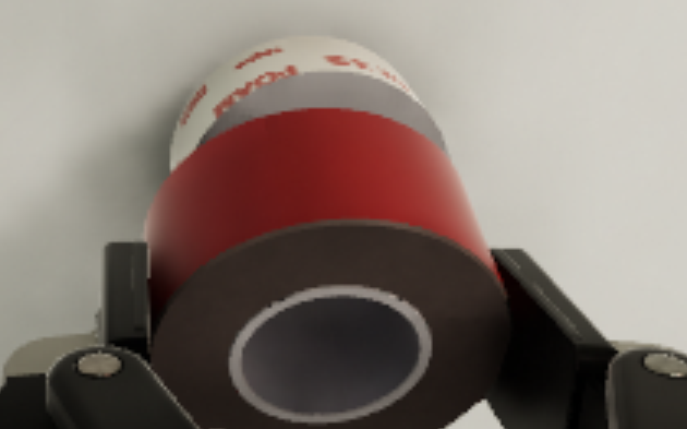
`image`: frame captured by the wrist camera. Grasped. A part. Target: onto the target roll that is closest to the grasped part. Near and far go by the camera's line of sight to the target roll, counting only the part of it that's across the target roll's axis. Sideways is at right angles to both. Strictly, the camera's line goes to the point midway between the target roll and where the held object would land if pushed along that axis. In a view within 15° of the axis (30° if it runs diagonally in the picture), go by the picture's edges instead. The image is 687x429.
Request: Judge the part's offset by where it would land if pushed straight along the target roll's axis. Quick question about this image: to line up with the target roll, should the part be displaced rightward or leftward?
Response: It should be displaced rightward.
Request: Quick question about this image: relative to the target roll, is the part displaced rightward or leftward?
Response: It's displaced leftward.
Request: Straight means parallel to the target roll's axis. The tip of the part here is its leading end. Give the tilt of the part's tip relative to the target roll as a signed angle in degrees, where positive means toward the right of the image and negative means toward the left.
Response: +8°
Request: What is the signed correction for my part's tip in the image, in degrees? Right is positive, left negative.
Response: -8°
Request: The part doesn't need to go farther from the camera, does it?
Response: No, it doesn't.
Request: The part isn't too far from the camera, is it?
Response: Yes, it is.
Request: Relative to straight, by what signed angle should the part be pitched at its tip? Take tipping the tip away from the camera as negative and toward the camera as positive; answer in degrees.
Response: -10°
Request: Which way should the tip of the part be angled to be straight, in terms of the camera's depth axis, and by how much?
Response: Away from the camera, 10°
